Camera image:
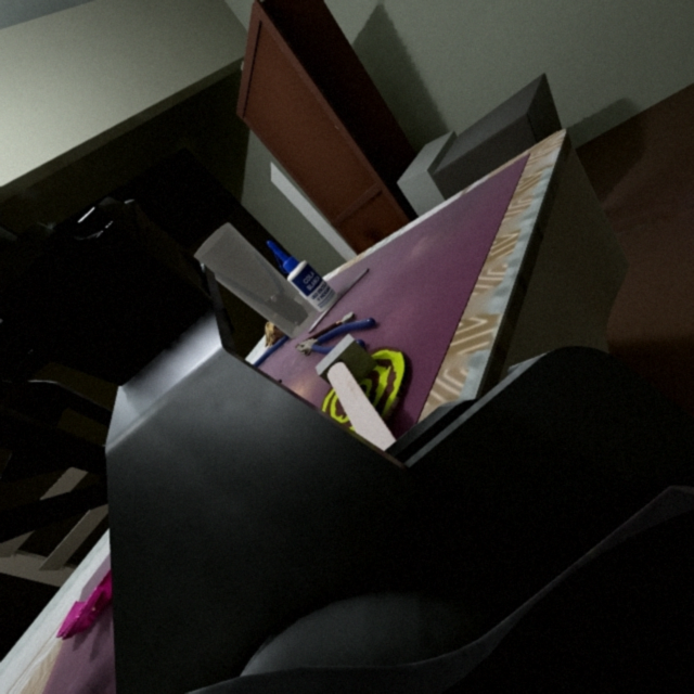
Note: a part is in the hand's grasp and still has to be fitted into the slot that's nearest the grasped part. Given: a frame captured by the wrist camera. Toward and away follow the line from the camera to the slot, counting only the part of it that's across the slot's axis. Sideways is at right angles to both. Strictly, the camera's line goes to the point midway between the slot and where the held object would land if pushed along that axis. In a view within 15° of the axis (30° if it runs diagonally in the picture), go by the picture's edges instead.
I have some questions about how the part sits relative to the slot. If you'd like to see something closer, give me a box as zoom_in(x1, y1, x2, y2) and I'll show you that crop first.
zoom_in(280, 320, 390, 430)
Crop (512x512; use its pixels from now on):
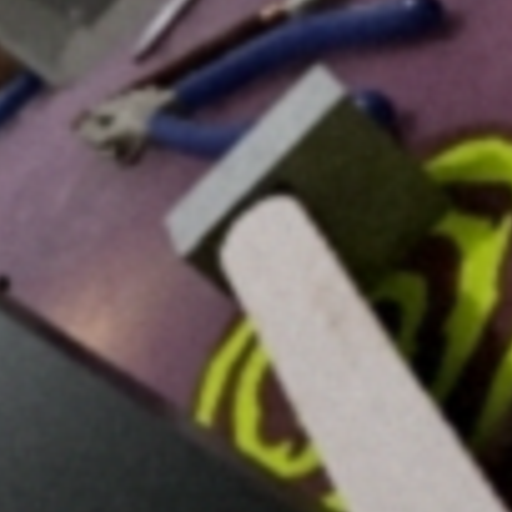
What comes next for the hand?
Tilt the part's rear end 7.2° closer to the camera, pivoting on its leading end. Twist it 4.9° counterclockwise, as seen from its rear end. Move the part 2.3 mm farther from the camera. Then slide it straight in.
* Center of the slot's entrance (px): (255, 221)
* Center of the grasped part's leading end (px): (252, 217)
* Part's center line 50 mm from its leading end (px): (332, 355)
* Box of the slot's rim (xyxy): [211, 177, 299, 264]
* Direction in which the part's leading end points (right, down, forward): [-0.32, -0.41, 0.86]
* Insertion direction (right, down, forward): [-0.26, -0.31, 0.91]
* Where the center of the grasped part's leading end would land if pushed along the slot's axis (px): (249, 213)
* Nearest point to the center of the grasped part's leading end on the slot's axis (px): (257, 225)
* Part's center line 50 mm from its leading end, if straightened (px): (316, 330)
